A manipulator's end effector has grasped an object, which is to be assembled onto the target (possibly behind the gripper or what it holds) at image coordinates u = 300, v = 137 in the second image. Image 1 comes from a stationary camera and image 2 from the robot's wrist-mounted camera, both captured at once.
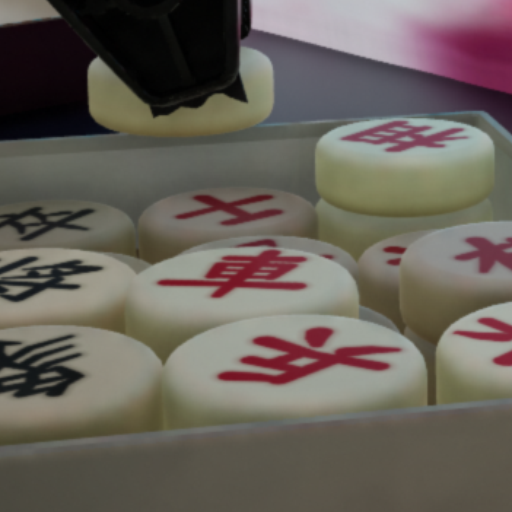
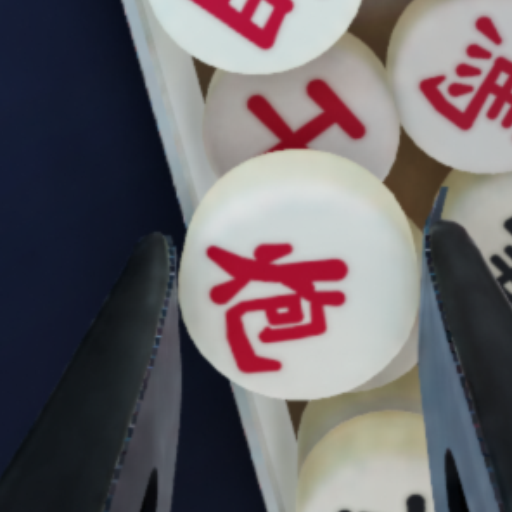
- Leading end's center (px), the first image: [182, 118]
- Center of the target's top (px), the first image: [228, 208]
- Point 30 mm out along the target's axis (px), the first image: [220, 6]
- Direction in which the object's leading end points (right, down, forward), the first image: [0.00, 0.97, 0.25]
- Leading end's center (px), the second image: [299, 247]
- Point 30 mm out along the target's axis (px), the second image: [300, 297]
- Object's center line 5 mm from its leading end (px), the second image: [299, 275]
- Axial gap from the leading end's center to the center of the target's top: 13.6 mm
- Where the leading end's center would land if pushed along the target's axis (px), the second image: [299, 181]
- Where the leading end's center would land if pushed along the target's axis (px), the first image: [186, 208]
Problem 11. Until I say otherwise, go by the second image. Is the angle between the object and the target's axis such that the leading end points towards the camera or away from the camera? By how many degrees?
1° away
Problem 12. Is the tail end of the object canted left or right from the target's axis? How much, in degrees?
0°
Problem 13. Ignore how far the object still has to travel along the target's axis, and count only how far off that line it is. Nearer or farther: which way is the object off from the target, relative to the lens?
Farther
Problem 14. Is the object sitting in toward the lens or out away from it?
out
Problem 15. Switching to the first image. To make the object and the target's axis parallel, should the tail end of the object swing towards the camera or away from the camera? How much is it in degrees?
0°
